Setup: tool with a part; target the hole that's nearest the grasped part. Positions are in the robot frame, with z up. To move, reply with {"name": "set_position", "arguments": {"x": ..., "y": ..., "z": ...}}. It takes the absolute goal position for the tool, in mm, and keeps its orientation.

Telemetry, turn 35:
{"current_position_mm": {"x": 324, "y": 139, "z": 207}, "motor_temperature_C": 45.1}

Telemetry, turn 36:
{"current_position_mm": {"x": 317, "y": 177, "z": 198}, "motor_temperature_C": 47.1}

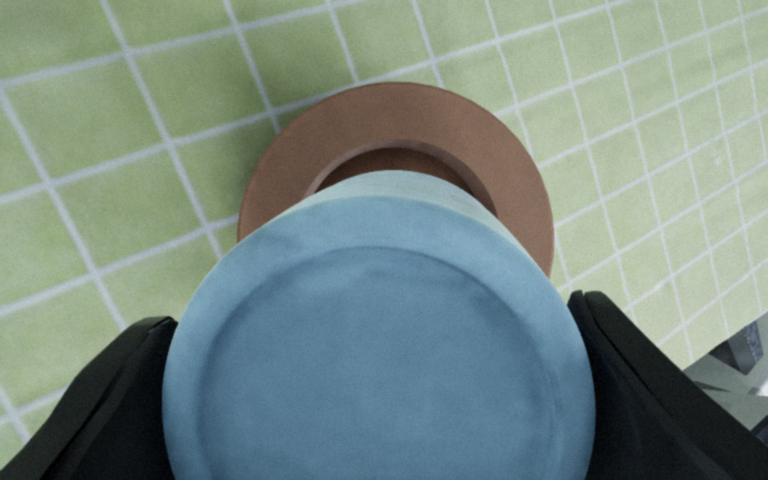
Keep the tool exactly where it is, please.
{"name": "set_position", "arguments": {"x": 317, "y": 177, "z": 198}}
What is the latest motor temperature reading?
47.1 C
